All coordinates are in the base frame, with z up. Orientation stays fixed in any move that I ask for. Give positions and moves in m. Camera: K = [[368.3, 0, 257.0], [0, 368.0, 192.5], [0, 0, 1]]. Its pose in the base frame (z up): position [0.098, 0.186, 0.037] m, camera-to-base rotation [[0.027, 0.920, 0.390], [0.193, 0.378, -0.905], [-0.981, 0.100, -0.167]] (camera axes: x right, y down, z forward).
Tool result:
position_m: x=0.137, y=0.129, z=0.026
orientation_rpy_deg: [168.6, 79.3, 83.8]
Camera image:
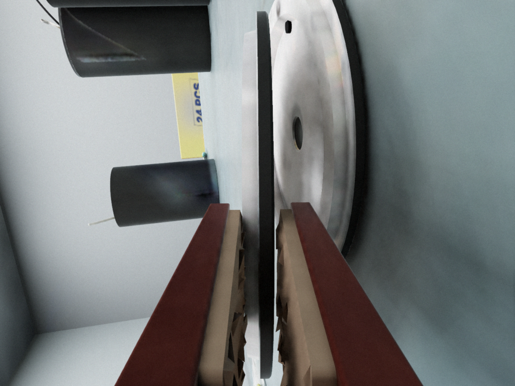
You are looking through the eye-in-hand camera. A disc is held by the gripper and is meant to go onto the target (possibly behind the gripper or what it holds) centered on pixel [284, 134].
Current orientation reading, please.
[168.6, 79.3, 83.8]
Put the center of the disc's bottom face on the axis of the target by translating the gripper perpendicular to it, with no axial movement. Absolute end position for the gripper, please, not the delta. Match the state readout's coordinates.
x=0.125, y=0.108, z=0.026
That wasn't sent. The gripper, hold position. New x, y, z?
x=0.137, y=0.129, z=0.026
